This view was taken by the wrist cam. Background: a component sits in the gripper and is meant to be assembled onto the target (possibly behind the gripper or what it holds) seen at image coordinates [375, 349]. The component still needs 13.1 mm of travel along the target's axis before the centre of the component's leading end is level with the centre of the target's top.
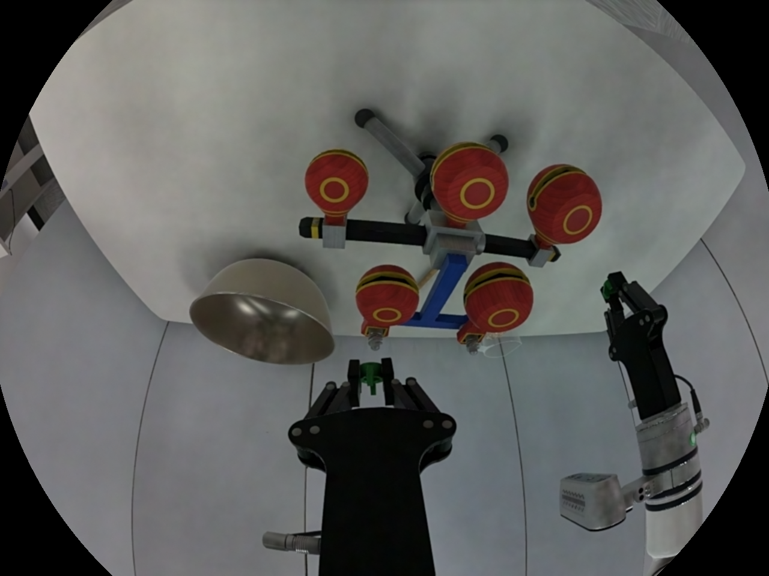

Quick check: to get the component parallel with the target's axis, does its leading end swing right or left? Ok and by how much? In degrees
Right, 1.8°
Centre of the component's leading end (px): [371, 366]
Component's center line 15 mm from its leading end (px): [371, 385]
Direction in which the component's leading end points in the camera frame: [-0.04, -0.80, 0.60]
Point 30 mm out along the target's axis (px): [375, 388]
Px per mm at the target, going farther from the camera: 0.5
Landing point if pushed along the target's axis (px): [371, 349]
